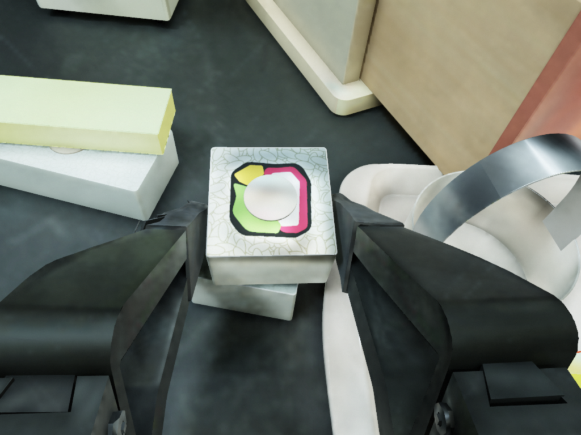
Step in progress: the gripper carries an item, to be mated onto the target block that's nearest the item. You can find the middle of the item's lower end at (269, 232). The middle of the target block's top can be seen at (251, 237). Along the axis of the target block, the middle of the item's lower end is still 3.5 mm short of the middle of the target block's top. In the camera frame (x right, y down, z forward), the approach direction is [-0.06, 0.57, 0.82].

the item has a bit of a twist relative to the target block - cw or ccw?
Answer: ccw
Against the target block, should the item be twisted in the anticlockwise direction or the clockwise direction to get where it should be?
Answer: clockwise
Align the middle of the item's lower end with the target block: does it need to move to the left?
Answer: Yes
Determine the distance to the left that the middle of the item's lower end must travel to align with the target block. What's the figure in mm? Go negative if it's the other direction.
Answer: +6.2
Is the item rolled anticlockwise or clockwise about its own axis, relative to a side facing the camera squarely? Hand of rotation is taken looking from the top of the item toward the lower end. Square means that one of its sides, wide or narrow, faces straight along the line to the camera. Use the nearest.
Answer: Anticlockwise
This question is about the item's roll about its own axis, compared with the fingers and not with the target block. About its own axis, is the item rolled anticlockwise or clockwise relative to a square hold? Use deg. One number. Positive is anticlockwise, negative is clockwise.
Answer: +1
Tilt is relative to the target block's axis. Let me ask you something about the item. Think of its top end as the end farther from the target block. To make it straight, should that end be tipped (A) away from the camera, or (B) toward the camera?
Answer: A
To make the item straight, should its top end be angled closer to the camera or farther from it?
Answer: It should be angled farther from the camera.
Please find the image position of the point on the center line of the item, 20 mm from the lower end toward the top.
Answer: (270, 203)
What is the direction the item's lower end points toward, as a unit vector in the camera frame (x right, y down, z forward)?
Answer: [-0.06, 0.48, 0.88]
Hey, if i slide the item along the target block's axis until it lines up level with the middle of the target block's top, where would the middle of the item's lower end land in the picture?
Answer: (268, 238)
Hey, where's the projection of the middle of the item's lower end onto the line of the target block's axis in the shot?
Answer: (251, 231)
